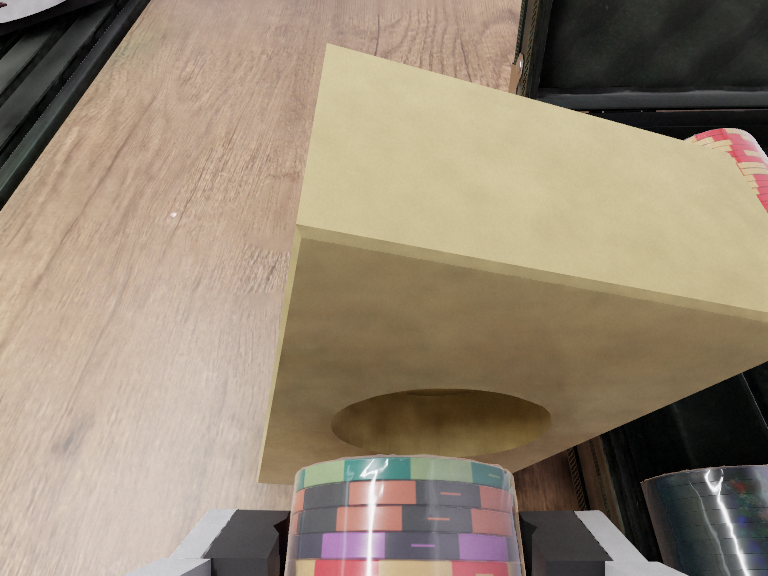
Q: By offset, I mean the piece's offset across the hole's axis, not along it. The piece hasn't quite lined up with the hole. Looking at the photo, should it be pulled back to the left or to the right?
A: It should be pulled back to the right.
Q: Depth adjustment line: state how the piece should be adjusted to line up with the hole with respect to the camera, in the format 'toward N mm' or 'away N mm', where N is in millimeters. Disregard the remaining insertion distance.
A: toward 3.0 mm
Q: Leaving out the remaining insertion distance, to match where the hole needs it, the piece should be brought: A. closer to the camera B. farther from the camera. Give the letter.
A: A
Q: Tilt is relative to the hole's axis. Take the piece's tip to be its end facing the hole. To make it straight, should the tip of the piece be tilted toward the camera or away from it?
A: The tip should be tilted 2° away from the camera.
